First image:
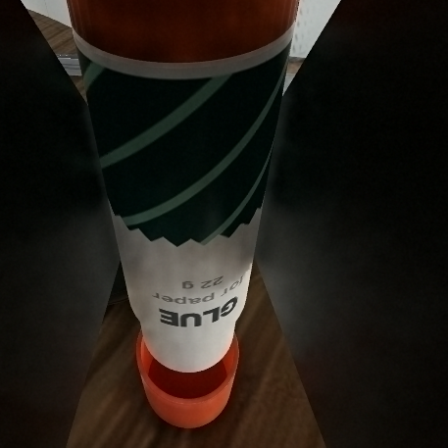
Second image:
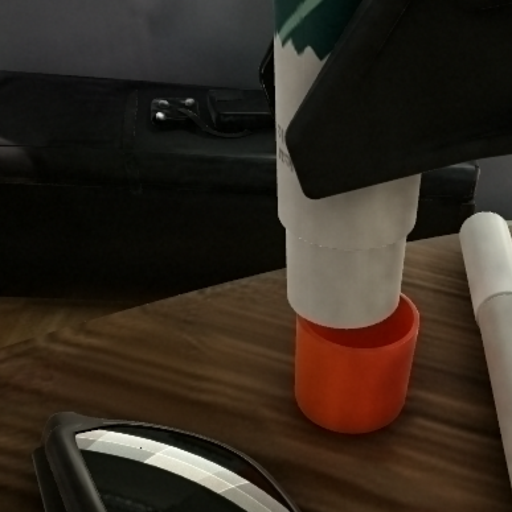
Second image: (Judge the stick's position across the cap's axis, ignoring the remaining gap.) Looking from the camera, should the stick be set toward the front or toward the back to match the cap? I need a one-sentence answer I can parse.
It should be set toward the back.

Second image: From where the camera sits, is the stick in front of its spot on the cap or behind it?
in front

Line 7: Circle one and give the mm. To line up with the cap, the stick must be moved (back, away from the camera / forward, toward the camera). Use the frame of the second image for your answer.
Back, away from the camera, 1 mm

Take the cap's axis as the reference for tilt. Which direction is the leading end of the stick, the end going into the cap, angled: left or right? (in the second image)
right

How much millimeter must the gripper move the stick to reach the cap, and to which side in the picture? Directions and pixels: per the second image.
4 mm to the right

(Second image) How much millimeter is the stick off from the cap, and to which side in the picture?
4 mm to the left

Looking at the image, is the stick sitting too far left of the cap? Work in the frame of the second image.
Yes
